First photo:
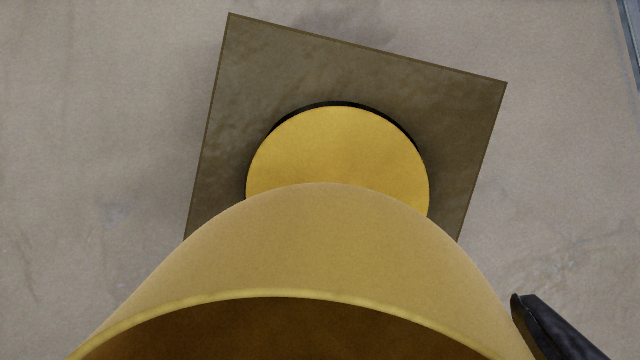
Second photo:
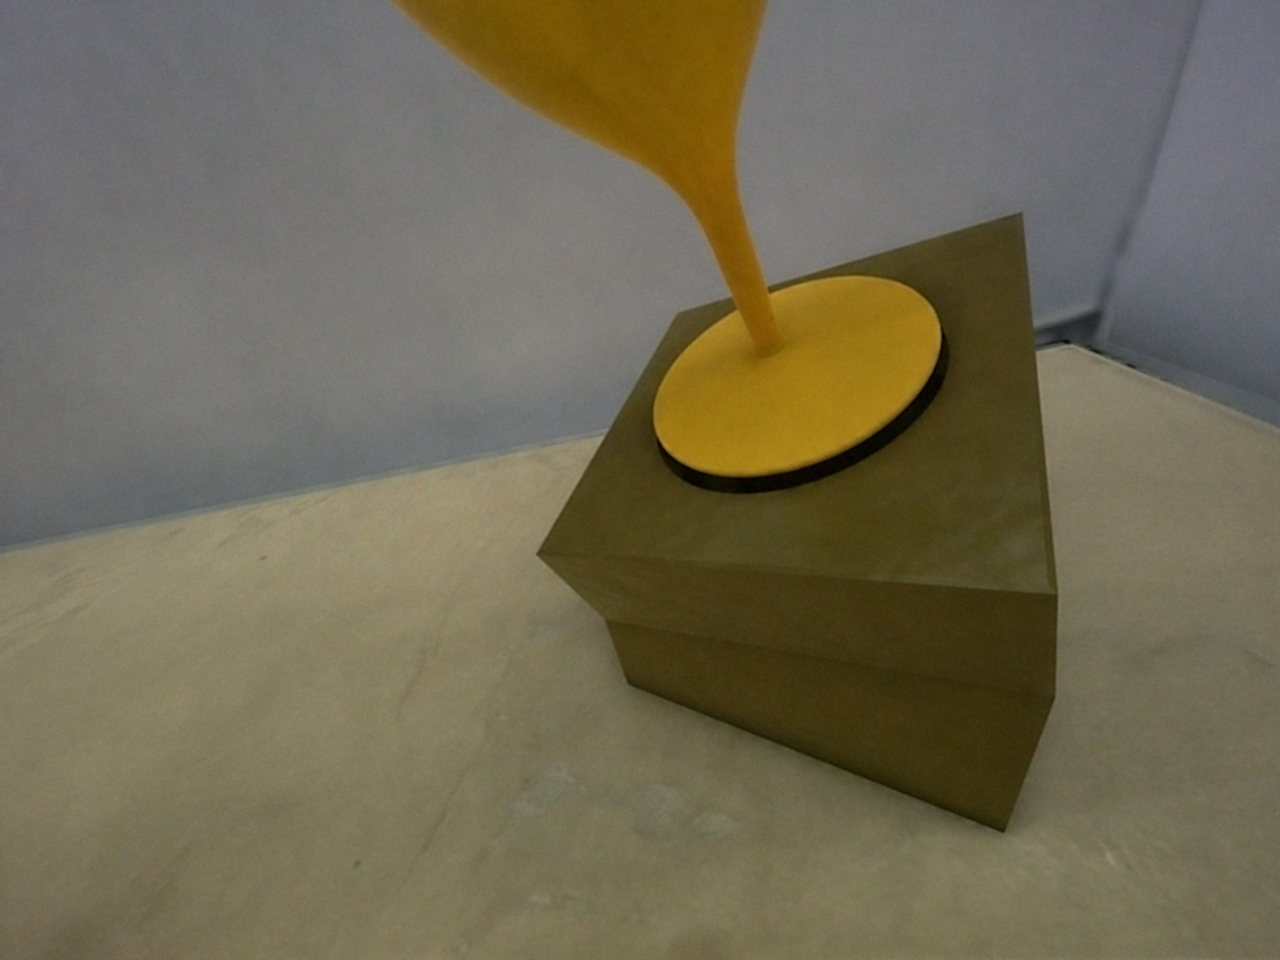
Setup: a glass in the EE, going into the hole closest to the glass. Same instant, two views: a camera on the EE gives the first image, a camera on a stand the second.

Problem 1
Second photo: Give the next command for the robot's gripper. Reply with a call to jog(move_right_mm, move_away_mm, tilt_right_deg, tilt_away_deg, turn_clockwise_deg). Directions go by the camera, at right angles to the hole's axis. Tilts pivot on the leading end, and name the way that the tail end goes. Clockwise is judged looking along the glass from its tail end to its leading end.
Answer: jog(-0.6, -0.3, -1, 4, 0)
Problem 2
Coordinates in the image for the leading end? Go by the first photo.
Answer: (336, 196)
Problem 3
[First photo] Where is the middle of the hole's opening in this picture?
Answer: (336, 194)
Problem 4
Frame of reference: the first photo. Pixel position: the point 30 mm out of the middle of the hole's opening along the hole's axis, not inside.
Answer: (332, 213)
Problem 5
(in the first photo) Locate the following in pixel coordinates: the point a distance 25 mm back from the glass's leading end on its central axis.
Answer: (335, 216)
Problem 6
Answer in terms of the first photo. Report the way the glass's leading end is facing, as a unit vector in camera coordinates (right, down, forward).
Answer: [0.05, -0.27, 0.96]
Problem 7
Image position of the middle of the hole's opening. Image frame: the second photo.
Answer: (783, 384)
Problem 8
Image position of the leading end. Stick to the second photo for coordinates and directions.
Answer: (779, 371)
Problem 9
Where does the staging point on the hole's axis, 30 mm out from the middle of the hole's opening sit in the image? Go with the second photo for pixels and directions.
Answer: (744, 290)
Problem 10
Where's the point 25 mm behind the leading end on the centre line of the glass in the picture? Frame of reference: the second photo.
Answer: (750, 293)
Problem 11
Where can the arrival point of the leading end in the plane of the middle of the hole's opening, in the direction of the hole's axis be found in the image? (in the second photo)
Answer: (784, 383)
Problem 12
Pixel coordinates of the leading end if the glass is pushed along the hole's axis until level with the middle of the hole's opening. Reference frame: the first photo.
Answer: (337, 193)
